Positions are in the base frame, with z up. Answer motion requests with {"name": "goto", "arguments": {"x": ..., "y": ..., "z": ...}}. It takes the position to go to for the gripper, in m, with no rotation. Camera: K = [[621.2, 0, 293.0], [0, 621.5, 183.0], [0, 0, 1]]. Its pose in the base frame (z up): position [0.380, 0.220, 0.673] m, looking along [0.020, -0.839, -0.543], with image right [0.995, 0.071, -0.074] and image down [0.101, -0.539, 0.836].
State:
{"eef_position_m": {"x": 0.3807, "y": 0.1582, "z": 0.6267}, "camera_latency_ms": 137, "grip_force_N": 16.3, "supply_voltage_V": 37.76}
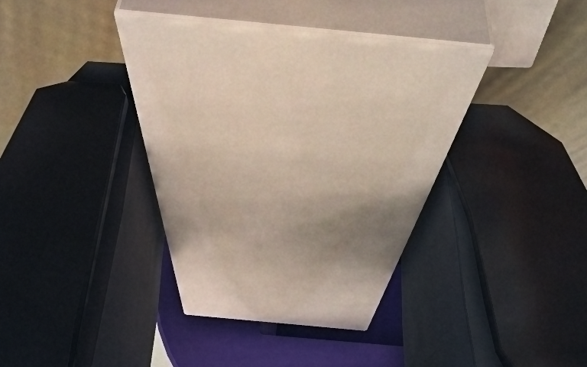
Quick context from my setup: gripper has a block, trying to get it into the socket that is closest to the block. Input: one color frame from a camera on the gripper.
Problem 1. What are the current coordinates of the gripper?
{"x": 0.3807, "y": 0.1582, "z": 0.6267}
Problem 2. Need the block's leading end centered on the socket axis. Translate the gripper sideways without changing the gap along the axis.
{"name": "goto", "arguments": {"x": 0.3935, "y": 0.1594, "z": 0.6265}}
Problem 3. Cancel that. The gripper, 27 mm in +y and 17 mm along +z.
{"name": "goto", "arguments": {"x": 0.3807, "y": 0.1852, "z": 0.6437}}
